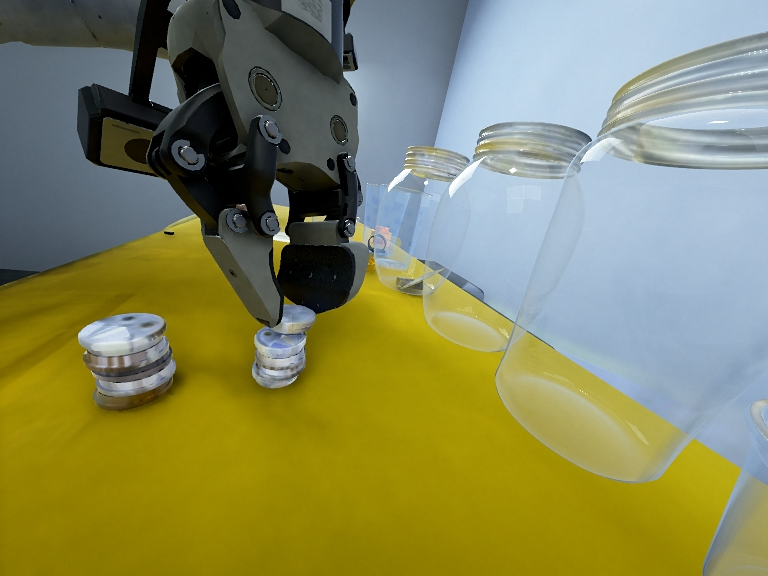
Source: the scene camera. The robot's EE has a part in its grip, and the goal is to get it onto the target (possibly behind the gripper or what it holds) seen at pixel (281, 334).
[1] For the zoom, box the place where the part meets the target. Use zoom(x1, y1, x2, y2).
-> zoom(240, 280, 360, 400)
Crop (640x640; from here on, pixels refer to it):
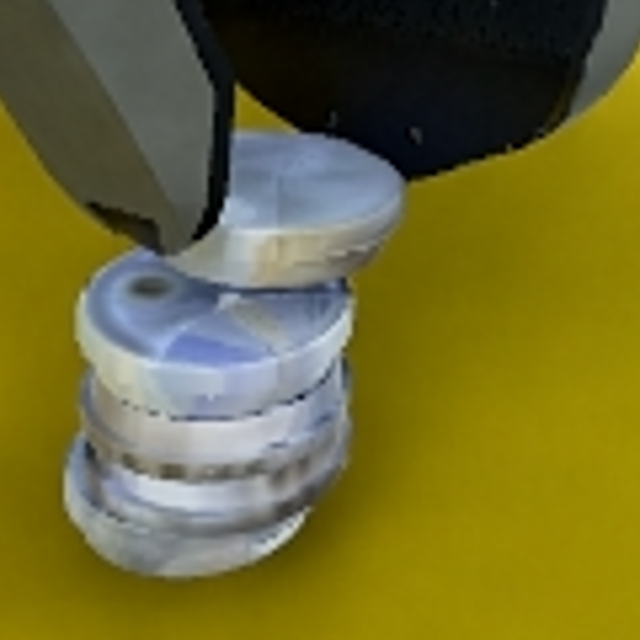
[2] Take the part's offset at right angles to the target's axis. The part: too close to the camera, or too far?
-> Too far
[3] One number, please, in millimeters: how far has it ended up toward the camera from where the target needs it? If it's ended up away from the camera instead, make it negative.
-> -3.3 mm
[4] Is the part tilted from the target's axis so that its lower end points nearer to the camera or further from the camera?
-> Nearer
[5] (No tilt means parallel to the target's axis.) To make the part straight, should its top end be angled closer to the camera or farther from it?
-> It should be angled closer to the camera.
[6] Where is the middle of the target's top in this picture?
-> [222, 292]
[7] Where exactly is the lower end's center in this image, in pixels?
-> [270, 234]
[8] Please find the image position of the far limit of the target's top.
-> [228, 227]
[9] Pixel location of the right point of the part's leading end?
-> [388, 236]
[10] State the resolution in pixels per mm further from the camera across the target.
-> 5.4
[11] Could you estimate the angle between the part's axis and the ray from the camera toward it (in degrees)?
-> 64 deg
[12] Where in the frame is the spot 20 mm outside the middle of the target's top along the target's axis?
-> [234, 113]
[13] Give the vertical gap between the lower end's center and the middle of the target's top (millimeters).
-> 4.9 mm
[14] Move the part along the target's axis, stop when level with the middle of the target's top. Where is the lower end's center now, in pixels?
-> [267, 275]
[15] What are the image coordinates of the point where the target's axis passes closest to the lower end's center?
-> [225, 249]
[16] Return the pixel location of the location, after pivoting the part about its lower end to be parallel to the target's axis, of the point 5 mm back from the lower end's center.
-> [274, 191]
